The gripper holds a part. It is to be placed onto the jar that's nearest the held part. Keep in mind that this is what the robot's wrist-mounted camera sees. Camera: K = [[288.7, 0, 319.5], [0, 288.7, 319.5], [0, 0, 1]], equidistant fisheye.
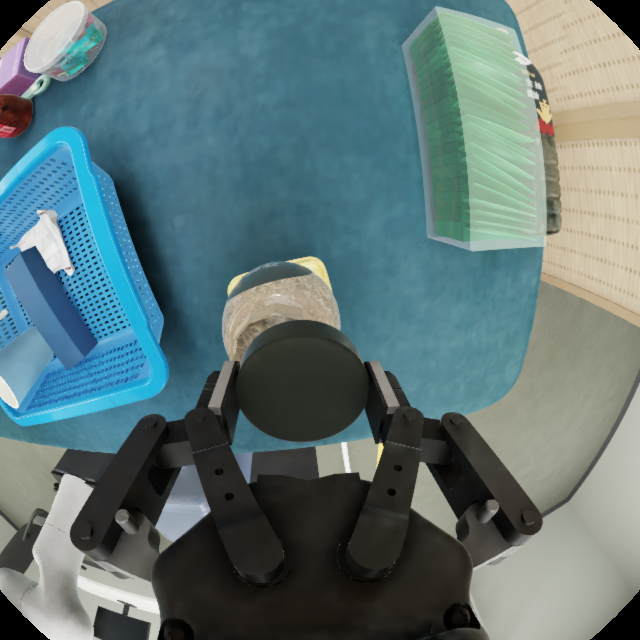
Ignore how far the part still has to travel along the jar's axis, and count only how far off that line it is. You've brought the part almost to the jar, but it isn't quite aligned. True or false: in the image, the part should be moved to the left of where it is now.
True

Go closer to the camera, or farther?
Closer.

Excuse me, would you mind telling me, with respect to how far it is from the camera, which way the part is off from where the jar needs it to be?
Too far from the camera

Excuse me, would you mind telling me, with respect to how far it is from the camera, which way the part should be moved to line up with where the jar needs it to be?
Nearer the camera
